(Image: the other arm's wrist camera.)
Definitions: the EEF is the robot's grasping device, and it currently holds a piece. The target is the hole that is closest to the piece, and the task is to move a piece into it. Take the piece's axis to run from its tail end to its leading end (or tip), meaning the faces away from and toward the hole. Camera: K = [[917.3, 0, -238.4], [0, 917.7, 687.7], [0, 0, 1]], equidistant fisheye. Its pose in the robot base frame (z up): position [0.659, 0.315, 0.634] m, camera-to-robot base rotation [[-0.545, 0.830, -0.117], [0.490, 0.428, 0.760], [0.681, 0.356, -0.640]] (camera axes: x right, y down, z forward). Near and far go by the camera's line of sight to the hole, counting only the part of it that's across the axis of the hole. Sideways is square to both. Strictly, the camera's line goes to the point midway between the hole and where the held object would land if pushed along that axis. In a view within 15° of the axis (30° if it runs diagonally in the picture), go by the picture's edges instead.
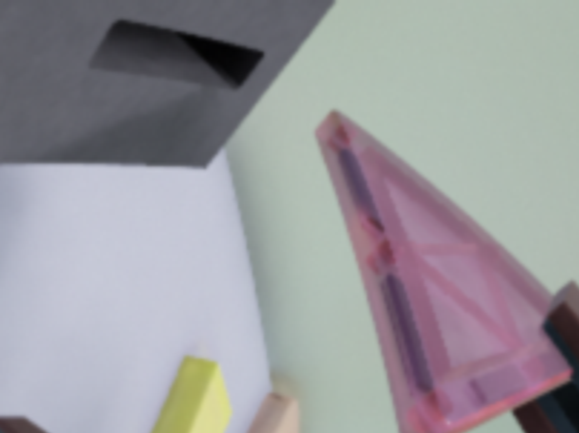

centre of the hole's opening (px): (184, 57)
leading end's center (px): (324, 120)
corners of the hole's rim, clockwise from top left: (115, 18), (266, 52), (237, 91), (85, 68)
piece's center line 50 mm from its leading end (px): (531, 376)
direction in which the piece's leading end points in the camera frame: [-0.45, -0.87, 0.22]
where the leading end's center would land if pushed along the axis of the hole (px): (255, 51)
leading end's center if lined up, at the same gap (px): (255, 130)
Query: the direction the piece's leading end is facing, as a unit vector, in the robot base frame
[-0.50, -0.42, -0.76]
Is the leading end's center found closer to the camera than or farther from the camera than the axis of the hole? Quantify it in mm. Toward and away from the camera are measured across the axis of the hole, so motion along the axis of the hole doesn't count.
farther, 14.8 mm
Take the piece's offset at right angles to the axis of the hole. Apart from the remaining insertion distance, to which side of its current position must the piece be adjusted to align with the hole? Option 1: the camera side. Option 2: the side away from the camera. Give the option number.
1
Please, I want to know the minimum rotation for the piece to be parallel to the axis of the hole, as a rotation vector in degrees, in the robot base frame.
[-1, 1, 0]
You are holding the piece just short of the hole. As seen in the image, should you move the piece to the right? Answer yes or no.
No
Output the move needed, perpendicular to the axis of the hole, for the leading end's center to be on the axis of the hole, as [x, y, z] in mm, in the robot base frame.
[15.0, -6.3, -6.6]
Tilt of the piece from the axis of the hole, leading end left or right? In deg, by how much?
left, 1°
